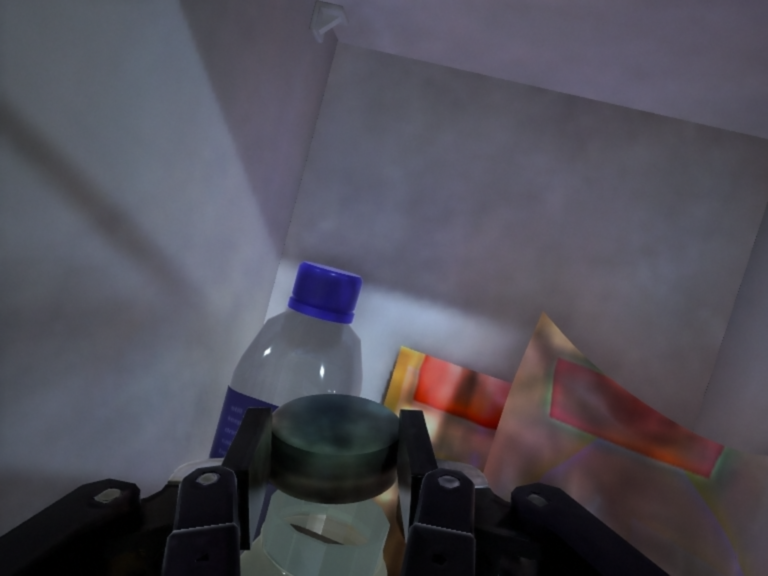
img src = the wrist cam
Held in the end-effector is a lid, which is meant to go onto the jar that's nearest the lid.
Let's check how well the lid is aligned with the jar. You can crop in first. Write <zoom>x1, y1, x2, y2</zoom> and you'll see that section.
<zoom>190, 316, 450, 576</zoom>
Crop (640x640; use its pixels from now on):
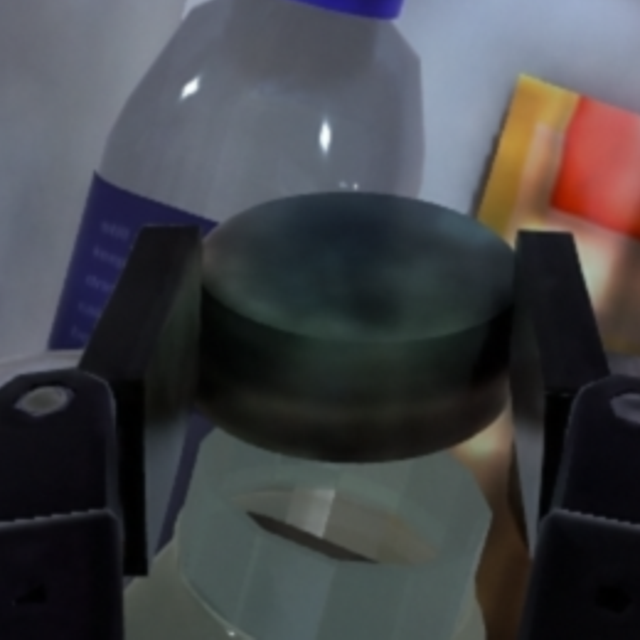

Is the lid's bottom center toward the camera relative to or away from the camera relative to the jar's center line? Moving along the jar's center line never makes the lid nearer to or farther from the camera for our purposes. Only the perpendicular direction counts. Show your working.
Bottom at x=351, y=365, jar at x=347, y=477
Gap along the axis ≈ 12.2 mm
Pushed straight on, it lands at x=327, y=450
Its miss has a component of 21.1 px away from the camera
Scale that way ≈ 3.85 px/mm
Offset = 21.1 / 3.85 = 5.5 mm
Answer: Away

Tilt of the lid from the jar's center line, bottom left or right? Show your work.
Bottom at x=351, y=365
10 mm back along its center line: x=357, y=295
If it were straight, that would be at x=370, y=295
The difference has a component of 12.6 px left
At about 7.49 px/mm, that's 12.6 / 7.49 = 1.7 mm
Its back end leans asin(1.7 / 10) = 10° that way, so its bottom points right
Answer: Right

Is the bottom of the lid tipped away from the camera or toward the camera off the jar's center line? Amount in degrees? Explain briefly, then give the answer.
If it were straight, the lid would be seen about 66° from end-on
It's seen about 61° from end-on
Its back end leans 66 - 61 = 5° toward the camera, so its bottom points away from the camera
Answer: Away, 5°
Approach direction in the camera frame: [-0.27, 0.96, 0.07]
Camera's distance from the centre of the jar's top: 17.7 cm
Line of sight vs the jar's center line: 62°
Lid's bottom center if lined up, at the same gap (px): x=372, y=390
